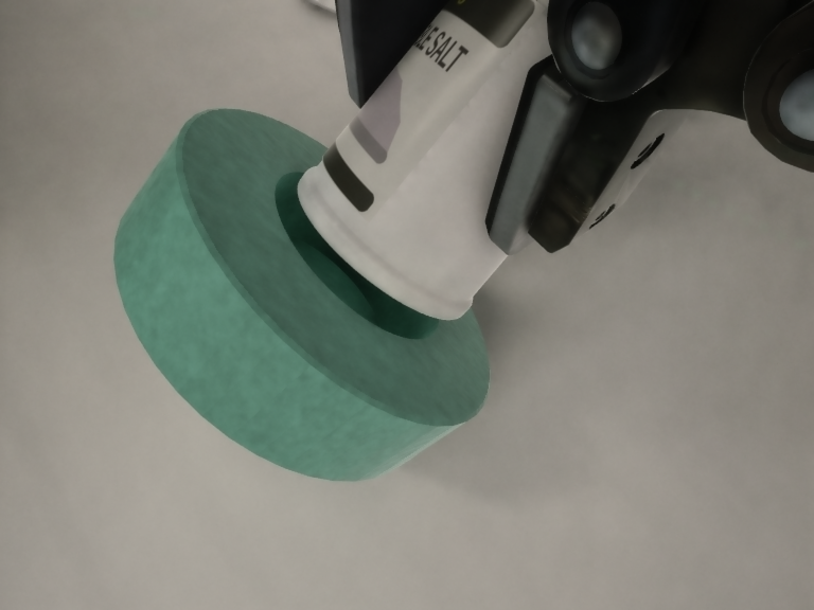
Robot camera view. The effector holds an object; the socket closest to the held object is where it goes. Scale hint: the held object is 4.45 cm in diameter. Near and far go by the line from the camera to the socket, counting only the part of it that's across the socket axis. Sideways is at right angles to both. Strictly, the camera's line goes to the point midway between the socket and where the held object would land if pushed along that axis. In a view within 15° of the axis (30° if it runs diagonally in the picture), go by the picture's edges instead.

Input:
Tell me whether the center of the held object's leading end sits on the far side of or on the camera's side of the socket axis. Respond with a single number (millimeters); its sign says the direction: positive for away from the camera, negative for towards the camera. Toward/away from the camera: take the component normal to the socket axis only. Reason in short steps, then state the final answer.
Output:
Leading end at (383, 249), socket at (365, 252)
Gap along the axis ≈ 2.4 mm
Pushed straight in, it lands at (375, 256)
Its miss has a component of 4.4 px away from the camera
Scale that way ≈ 1.81 px/mm
Offset = 4.4 / 1.81 = 2.4 mm
Final answer: 2.4

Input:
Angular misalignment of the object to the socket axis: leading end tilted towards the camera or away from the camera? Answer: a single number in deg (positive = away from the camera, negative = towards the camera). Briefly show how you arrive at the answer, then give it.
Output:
If it were straight, the object would be seen about 68° from end-on
It's seen about 73° from end-on
Its rear end leans 73 - 68 = 5° away from the camera, so its leading end points towards the camera
Final answer: -5
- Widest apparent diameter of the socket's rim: 217 px
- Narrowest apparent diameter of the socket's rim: 86 px
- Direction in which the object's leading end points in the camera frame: [-0.64, 0.69, 0.34]
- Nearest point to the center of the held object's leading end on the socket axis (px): (373, 245)
